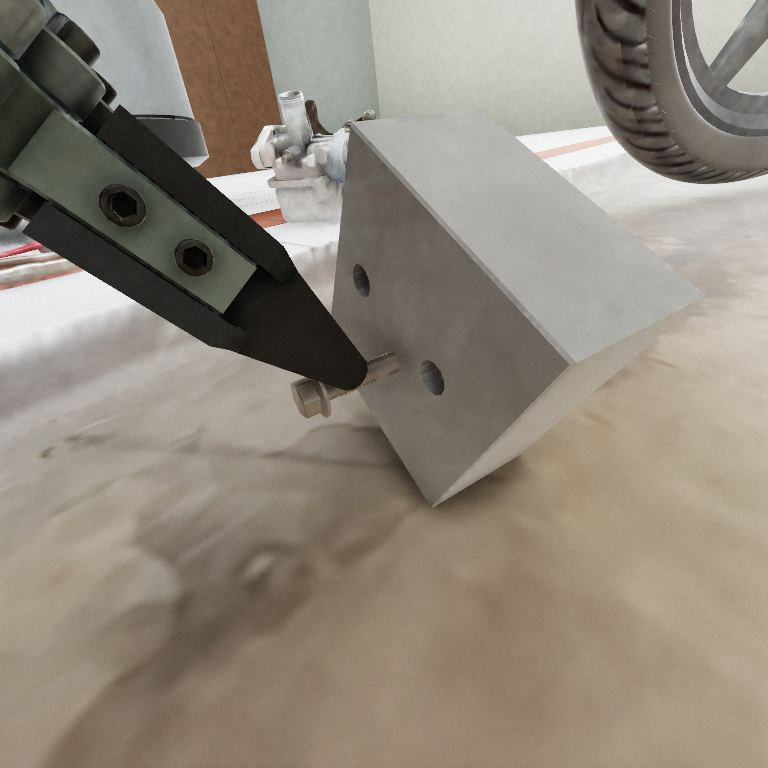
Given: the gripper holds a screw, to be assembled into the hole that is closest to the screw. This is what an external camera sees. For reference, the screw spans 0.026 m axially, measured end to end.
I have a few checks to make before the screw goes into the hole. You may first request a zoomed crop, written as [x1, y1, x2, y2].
[240, 250, 470, 480]
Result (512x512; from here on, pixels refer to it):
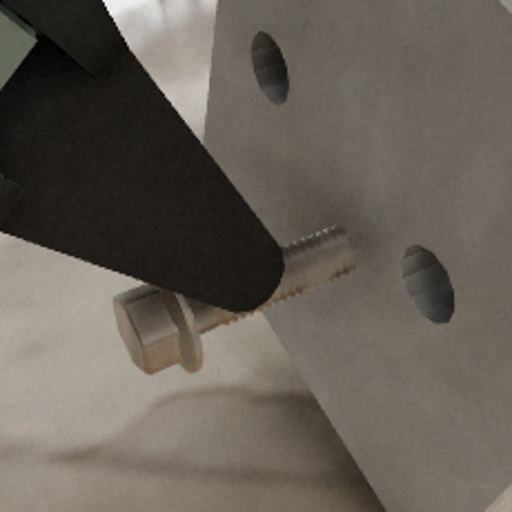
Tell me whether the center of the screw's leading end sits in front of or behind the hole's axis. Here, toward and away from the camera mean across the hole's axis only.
Behind
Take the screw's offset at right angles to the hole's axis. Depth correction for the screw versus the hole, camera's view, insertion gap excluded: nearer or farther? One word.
nearer
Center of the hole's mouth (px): [427, 284]
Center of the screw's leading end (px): [346, 247]
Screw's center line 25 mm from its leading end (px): [141, 330]
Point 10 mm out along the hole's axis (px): [350, 318]
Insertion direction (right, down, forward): [0.84, -0.35, 0.41]
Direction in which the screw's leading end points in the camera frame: [0.85, -0.36, 0.40]
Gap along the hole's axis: 4 mm
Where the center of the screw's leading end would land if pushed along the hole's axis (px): [373, 237]
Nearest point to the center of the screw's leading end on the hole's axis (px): [400, 296]
